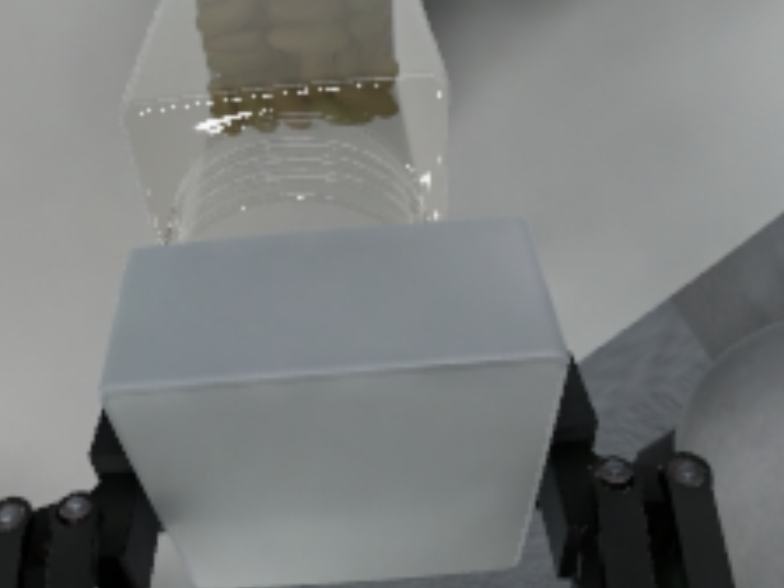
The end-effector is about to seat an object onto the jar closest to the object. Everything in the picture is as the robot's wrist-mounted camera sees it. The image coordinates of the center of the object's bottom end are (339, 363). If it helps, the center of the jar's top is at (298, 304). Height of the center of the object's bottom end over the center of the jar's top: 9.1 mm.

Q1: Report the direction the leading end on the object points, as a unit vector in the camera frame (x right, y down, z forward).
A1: [-0.05, -0.76, 0.65]
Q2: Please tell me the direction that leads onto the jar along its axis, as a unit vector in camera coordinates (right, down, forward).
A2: [-0.06, -0.76, 0.65]
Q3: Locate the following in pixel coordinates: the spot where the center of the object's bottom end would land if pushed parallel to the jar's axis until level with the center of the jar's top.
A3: (336, 323)
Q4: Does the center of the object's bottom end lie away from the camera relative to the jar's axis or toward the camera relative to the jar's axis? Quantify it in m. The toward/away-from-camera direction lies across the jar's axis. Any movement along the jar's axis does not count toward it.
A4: away, 0.0049 m
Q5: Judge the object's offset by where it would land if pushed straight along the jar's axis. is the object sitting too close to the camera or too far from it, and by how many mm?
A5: too far from the camera, 4.9 mm
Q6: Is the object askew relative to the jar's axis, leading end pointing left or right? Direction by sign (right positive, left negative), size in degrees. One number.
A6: 0.5
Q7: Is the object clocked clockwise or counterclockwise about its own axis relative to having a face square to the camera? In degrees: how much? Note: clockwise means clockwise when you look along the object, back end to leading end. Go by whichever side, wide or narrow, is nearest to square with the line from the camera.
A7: counterclockwise, 2.2 deg
